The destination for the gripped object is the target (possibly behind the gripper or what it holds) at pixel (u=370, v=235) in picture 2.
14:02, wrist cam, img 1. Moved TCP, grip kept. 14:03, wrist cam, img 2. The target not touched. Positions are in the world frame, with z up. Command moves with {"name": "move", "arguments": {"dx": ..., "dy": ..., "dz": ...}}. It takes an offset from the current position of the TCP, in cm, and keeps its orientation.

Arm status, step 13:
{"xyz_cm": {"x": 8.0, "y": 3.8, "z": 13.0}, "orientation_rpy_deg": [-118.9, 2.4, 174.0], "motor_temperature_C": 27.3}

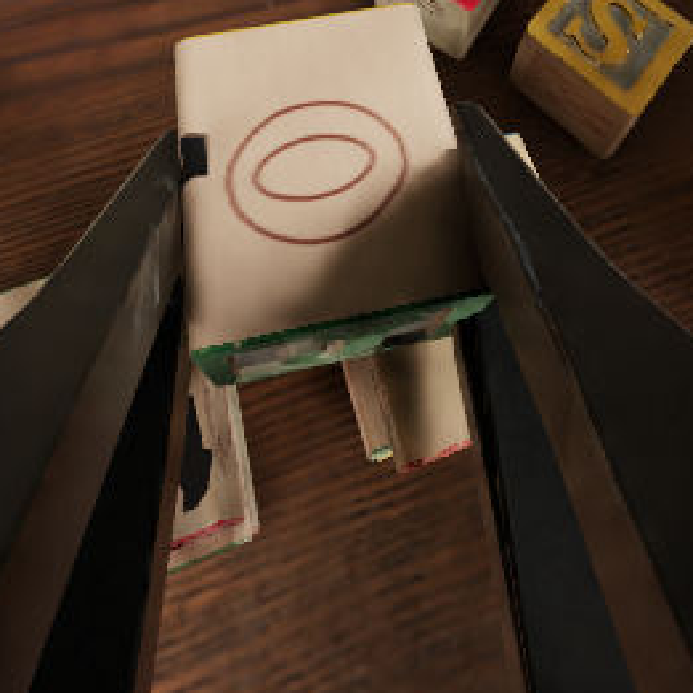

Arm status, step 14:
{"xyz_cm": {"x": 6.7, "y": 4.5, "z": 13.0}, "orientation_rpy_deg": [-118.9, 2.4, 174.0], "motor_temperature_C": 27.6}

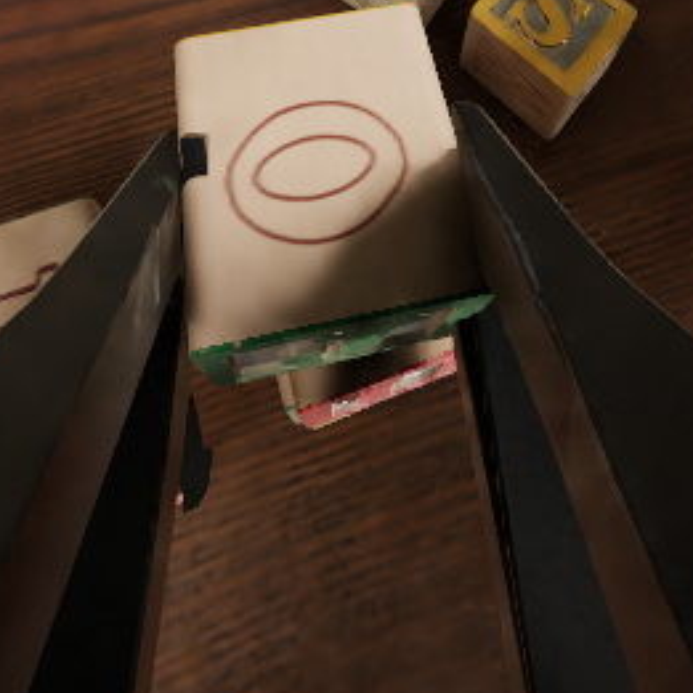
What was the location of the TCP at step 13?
{"x": 8.0, "y": 3.8, "z": 13.0}
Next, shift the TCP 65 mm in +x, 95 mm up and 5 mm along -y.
{"name": "move", "arguments": {"dx": 6.5, "dy": -0.5, "dz": 9.5}}
